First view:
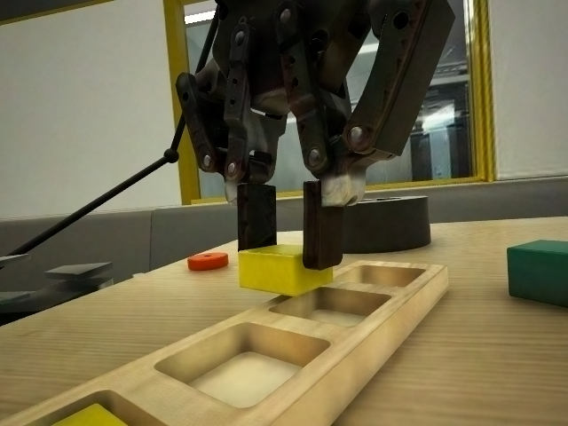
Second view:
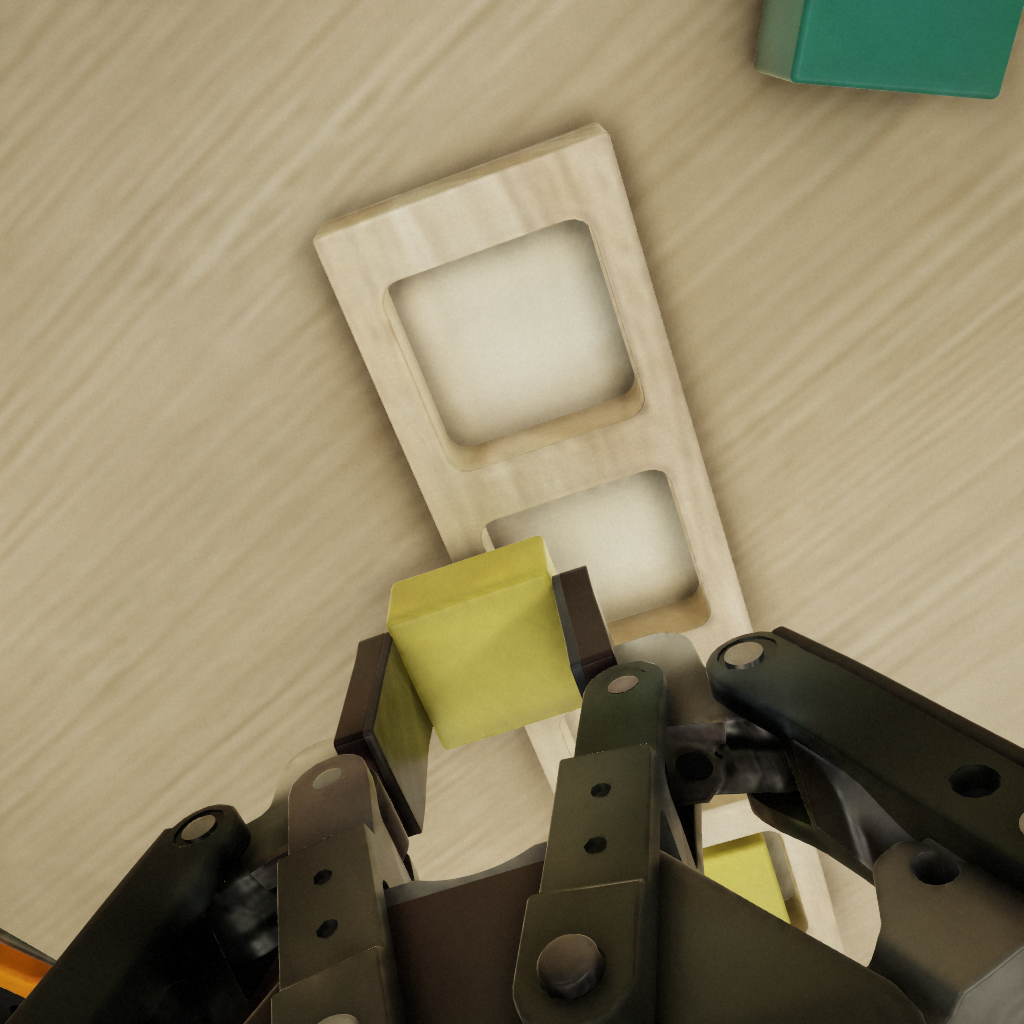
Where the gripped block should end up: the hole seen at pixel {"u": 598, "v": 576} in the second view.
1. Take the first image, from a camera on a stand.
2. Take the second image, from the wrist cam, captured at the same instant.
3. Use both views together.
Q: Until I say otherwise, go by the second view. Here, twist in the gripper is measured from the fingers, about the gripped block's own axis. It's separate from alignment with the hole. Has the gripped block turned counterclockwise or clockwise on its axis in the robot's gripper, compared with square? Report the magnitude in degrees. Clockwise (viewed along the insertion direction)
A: 0°
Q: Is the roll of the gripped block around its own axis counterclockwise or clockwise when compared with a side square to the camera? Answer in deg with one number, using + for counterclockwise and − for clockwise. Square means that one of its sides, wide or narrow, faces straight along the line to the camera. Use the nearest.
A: +18
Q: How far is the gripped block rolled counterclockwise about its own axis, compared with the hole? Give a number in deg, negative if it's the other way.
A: 0
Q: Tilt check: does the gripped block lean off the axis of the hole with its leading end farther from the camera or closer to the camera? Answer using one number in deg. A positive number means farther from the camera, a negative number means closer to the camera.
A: +3
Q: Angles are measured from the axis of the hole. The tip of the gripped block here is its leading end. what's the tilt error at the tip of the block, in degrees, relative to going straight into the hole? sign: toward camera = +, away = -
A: -3°
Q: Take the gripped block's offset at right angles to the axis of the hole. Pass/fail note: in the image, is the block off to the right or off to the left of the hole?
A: Off to the left
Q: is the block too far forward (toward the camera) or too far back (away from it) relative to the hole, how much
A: too far back, 4.5 mm
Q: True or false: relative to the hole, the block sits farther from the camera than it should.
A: True
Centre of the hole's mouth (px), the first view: [331, 302]
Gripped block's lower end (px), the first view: [286, 285]
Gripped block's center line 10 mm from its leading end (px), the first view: [286, 263]
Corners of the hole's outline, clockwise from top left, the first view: [264, 310], [316, 285], [395, 294], [352, 327]
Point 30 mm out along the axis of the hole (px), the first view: [325, 230]
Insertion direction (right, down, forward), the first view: [0.08, 1.00, 0.05]
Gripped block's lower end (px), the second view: [492, 621]
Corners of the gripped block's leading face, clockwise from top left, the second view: [390, 582], [541, 531], [589, 658], [446, 704]
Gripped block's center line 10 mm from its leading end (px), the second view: [493, 647]
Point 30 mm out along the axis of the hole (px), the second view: [617, 663]
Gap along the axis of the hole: 4.9 mm
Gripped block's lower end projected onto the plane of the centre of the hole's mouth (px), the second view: [491, 608]
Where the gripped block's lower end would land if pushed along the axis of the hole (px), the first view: [287, 295]
